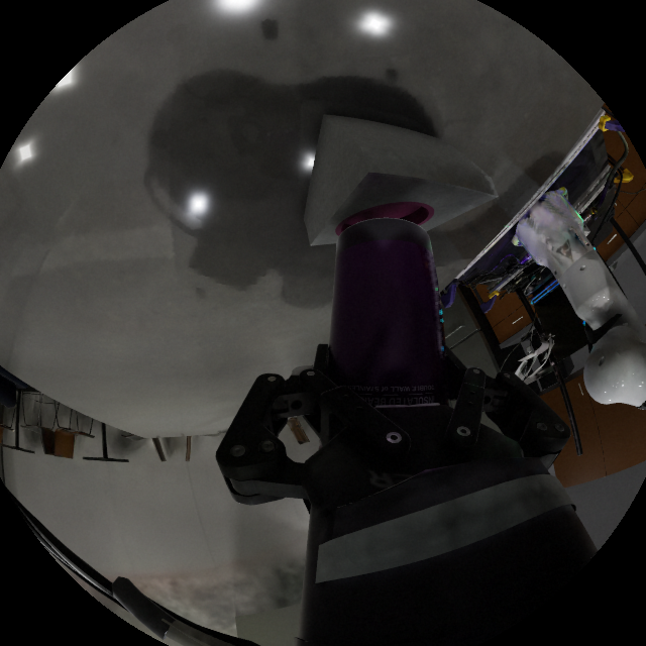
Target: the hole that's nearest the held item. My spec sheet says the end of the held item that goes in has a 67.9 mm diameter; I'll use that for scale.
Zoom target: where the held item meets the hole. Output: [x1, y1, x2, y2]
[200, 100, 520, 420]
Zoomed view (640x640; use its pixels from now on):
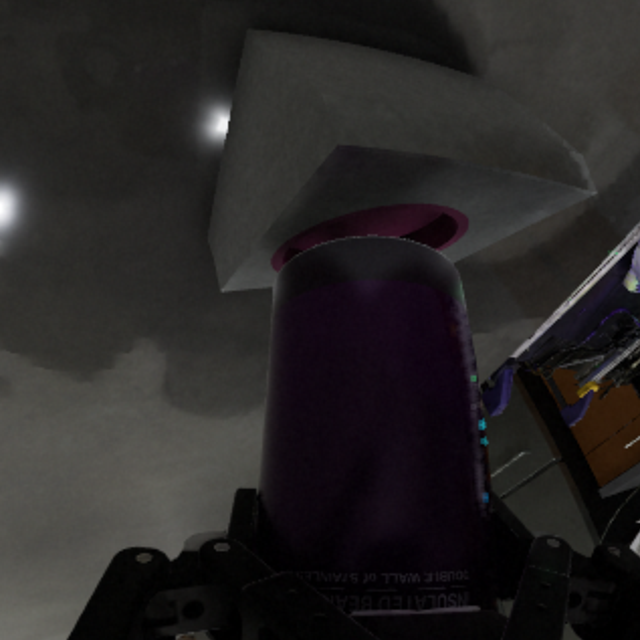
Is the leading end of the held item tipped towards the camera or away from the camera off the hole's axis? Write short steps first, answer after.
If it were straight, the held item would be seen about 77° from end-on
It's seen about 61° from end-on
Its rear end leans 77 - 61 = 16° towards the camera, so its leading end points away from the camera
=> Away
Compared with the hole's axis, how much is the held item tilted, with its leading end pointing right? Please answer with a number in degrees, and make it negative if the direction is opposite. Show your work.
Leading end at (367, 286)
50 mm back along its center line: (373, 421)
If it were straight, that would be at (396, 423)
The difference has a component of 20.3 px left
At about 2.92 px/mm, that's 20.3 / 2.92 = 7.0 mm
Its rear end leans asin(7.0 / 50) = 8° that way, so its leading end points right
=> 8
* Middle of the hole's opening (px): (371, 246)
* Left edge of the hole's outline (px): (284, 267)
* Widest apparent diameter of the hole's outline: 179 px
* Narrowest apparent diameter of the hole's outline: 56 px
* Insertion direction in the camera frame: [-0.19, -0.98, -0.04]
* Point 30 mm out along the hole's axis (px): (388, 319)
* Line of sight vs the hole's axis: 72 degrees
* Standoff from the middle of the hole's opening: 18.9 mm
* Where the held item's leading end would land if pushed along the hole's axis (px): (355, 237)
